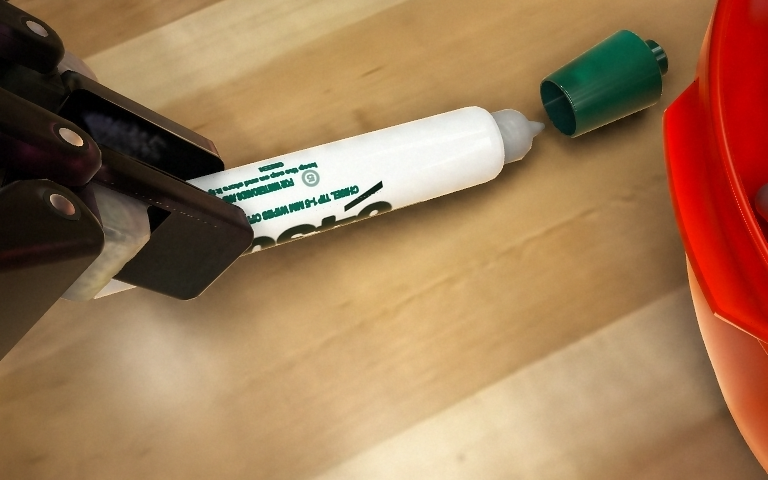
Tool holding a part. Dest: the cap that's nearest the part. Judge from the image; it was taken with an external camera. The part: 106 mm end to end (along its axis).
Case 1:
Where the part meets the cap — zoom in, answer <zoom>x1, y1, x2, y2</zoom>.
<zoom>380, 30, 640, 290</zoom>
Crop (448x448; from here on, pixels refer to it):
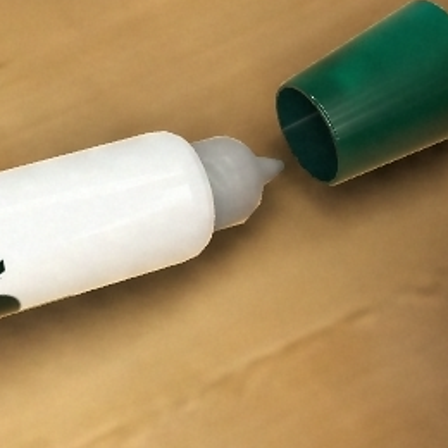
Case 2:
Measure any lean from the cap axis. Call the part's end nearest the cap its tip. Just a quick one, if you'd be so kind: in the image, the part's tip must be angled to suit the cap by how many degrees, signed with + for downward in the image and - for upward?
-10°
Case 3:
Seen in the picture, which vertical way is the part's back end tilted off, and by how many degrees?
Up, 10°
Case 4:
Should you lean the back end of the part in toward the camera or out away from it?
away
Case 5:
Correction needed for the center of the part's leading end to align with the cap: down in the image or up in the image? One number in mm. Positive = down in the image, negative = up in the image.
-2
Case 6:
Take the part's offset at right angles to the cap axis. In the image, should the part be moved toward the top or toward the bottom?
Top
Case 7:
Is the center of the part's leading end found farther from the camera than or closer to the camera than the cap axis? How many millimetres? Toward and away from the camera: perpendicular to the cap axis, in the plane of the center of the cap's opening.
farther, 1 mm
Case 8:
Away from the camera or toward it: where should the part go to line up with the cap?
Toward it
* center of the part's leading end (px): (281, 164)
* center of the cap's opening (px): (307, 134)
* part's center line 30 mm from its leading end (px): (81, 221)
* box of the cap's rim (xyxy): [277, 87, 337, 181]
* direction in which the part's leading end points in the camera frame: [0.91, -0.28, 0.31]
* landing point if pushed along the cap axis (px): (310, 150)
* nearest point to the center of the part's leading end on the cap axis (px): (278, 149)
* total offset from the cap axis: 2 mm
